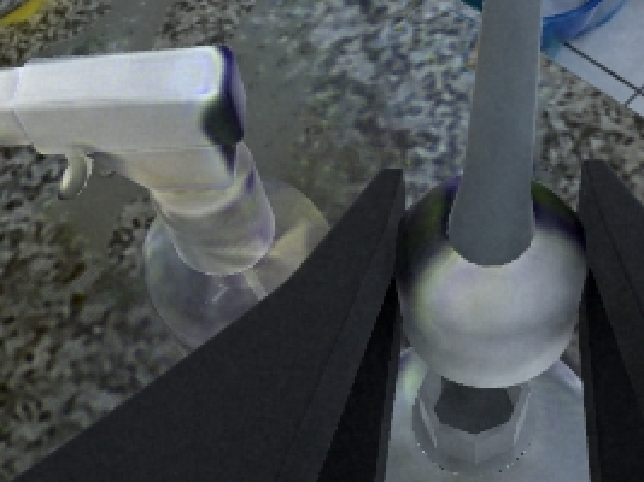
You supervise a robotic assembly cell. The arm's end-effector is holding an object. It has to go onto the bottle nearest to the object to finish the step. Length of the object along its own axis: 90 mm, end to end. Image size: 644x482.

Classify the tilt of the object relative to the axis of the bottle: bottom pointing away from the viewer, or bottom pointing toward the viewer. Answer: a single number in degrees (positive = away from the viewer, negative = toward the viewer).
+1

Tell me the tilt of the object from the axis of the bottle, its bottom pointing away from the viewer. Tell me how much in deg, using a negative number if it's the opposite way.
+1

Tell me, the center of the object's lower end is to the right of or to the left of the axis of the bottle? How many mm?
Right, 2.5 mm

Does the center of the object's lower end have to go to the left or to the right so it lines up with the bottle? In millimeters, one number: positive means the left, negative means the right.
+2.5
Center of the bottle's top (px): (473, 390)
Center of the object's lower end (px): (489, 309)
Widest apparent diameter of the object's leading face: 173 px
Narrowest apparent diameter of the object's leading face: 151 px
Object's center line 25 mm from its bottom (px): (491, 221)
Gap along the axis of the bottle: 34.7 mm
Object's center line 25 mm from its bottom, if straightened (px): (491, 218)
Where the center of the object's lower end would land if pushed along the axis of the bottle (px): (487, 391)
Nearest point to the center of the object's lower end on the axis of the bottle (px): (472, 308)
